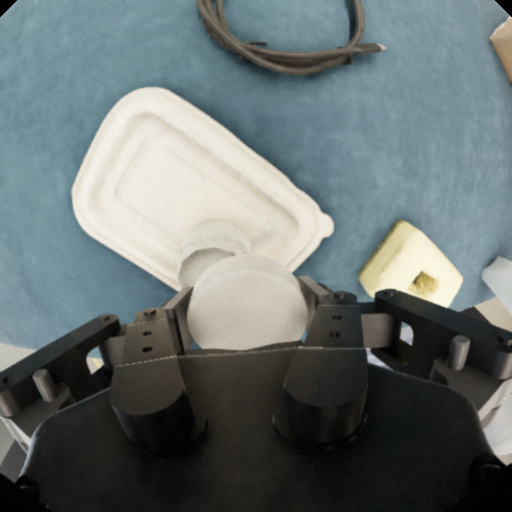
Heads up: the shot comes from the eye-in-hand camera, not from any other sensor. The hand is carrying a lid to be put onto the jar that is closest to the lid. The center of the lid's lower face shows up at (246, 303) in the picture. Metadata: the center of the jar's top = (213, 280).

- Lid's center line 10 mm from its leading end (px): (247, 316)
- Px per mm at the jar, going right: 1.6
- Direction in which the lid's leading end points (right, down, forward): [-0.06, -0.42, 0.90]
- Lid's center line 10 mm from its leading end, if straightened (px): (248, 317)
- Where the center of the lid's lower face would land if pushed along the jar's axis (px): (244, 269)
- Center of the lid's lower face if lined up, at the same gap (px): (209, 315)

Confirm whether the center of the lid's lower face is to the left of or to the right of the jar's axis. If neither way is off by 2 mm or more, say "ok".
Right

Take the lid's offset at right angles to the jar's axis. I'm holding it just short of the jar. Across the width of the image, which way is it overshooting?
To the right.

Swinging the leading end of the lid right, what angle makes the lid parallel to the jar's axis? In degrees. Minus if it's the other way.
-1.3

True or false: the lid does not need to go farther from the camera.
False

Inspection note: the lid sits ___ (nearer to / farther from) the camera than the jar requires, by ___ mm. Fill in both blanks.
Nearer to, 8.1 mm
